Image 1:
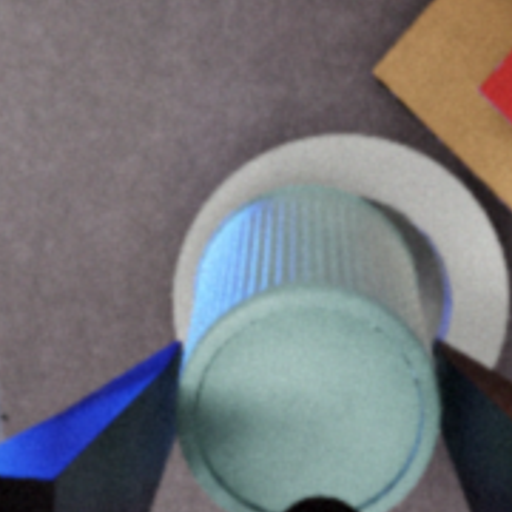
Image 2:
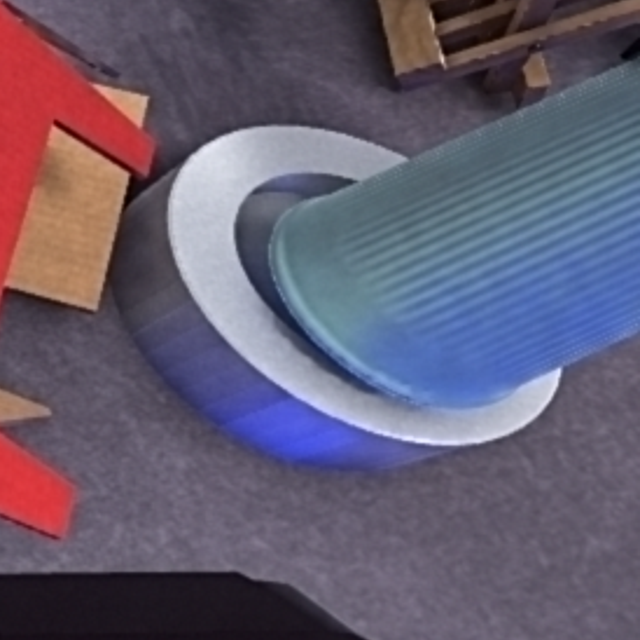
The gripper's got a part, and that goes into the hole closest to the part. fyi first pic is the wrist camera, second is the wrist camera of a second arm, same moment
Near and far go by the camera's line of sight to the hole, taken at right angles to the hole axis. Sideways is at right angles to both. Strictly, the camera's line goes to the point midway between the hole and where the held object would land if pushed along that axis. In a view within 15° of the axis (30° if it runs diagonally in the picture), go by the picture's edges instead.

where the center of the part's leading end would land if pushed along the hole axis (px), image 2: (375,305)
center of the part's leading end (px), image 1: (307,296)
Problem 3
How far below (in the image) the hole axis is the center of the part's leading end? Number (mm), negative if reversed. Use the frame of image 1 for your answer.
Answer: -4.9
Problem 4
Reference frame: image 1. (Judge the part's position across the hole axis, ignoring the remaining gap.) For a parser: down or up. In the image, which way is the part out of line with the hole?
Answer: up
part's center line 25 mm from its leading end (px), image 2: (472,261)
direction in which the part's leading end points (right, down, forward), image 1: [-0.04, -0.18, 0.98]
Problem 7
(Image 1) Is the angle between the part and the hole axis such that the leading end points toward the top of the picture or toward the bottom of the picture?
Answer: up
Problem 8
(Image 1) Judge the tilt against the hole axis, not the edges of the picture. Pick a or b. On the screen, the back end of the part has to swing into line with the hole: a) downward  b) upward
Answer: b
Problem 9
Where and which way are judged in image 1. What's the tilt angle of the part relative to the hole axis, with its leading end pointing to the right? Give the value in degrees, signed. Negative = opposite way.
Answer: 0
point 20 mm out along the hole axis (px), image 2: (417,241)
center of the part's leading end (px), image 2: (390,299)
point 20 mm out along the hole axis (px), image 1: (346,316)
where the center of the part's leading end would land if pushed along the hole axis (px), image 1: (307,293)
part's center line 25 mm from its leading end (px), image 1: (307,313)
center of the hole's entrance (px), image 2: (359,270)
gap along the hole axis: 5.2 mm
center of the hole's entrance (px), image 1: (342,305)
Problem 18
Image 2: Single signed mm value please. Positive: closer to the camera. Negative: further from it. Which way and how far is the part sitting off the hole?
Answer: 7.1
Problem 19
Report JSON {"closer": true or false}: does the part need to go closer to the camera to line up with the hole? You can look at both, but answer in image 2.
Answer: {"closer": false}
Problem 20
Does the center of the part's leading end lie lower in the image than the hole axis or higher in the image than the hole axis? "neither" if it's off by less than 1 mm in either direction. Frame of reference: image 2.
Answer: lower
